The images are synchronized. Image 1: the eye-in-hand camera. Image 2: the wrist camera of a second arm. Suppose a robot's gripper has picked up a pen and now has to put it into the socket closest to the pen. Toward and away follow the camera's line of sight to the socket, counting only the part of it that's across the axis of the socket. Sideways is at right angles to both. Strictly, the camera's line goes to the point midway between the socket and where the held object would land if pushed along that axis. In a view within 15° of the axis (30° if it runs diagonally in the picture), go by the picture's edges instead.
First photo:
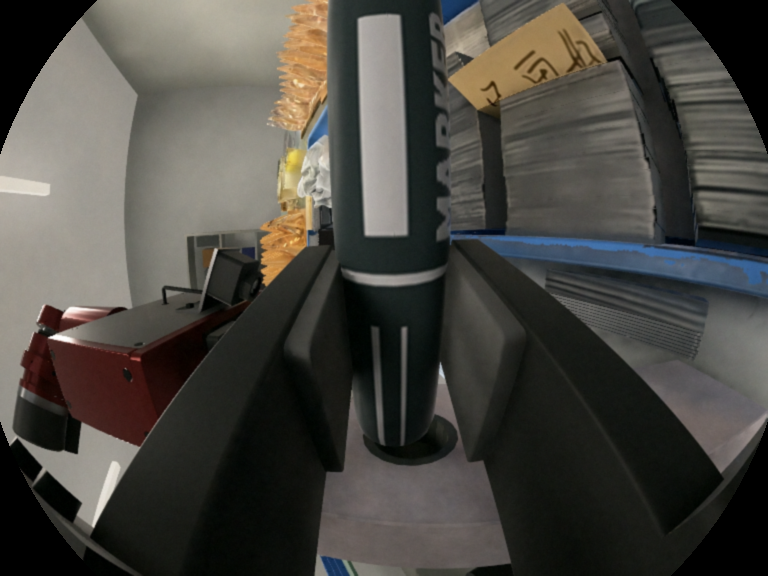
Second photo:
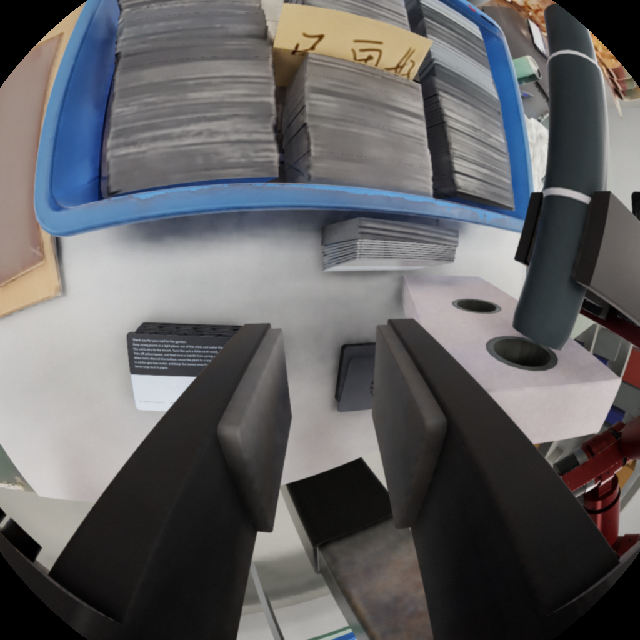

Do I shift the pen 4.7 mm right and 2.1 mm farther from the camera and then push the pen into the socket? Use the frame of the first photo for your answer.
Not yet. Swing the pen's tail end 15° farther from the camera, pivoting on its leading end. Then make that move, and guide it straight in.

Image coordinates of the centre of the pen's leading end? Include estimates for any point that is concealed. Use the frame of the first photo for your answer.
(394, 418)

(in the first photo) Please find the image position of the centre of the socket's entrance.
(410, 434)

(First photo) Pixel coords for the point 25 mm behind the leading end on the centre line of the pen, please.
(394, 349)

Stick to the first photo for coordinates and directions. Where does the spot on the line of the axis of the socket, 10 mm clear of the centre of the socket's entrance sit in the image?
(411, 408)

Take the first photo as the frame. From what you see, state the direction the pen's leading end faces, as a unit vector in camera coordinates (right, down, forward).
[0.03, 0.93, 0.37]

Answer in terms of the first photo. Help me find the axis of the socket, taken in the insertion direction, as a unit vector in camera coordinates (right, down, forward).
[0.02, 0.99, 0.12]

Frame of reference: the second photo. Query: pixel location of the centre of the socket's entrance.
(522, 351)

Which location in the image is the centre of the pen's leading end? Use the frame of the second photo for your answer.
(537, 336)

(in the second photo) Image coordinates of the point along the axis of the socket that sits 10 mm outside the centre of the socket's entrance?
(527, 325)

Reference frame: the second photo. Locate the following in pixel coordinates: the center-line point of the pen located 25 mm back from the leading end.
(560, 267)

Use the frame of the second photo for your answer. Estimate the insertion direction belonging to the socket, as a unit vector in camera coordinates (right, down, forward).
[0.06, 0.94, 0.32]

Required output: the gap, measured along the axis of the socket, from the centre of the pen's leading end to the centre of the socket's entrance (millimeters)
7.6

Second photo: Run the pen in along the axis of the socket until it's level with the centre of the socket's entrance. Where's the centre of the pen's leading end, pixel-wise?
(532, 356)

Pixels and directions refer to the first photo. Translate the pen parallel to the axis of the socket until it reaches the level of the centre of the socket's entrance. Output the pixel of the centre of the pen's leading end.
(395, 438)
